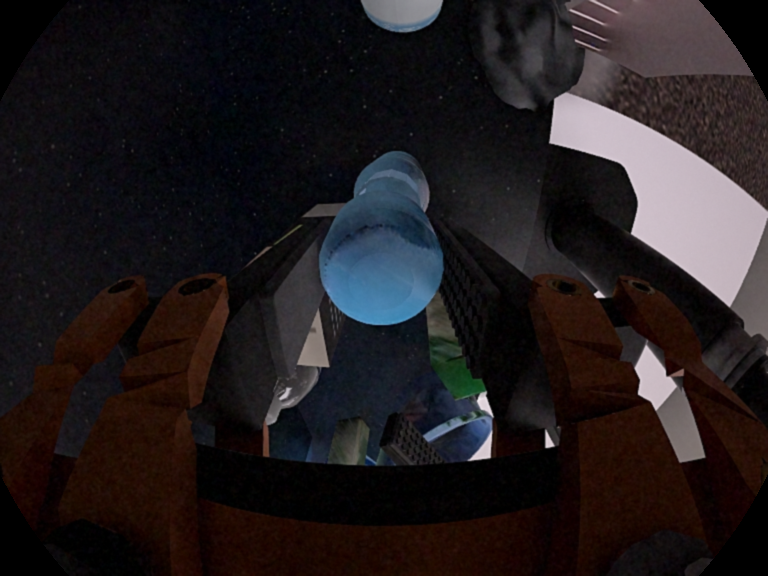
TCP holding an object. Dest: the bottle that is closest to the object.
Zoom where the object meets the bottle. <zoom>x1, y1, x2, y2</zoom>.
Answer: <zoom>310, 150, 480, 320</zoom>
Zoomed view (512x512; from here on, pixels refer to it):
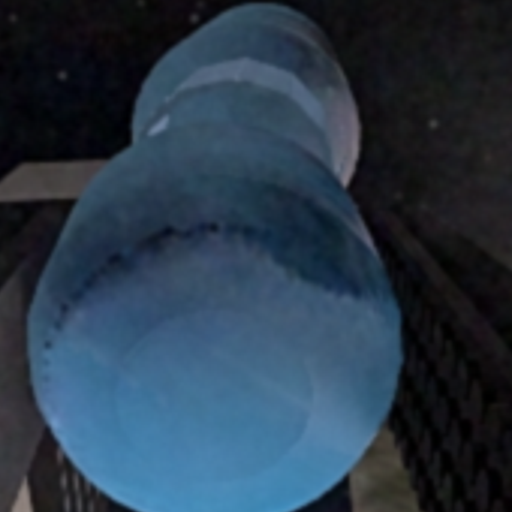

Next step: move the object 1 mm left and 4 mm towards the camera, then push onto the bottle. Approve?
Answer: No. Tilt the object's rear end 4.9 degrees left, pivoting on its leading end. Then make that move, and guide it straight on.
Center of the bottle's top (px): (232, 182)
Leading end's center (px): (215, 273)
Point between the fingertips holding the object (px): (215, 285)
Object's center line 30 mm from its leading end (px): (214, 387)
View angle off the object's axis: 21.1 degrees
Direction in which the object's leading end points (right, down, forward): [0.00, -0.50, 0.86]

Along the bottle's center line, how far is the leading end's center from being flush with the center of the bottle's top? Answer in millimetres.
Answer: Unclear when looking along the axis: about 23 to 38 mm. A look from the side would settle it.
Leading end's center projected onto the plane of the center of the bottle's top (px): (232, 205)
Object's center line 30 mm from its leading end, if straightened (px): (187, 382)
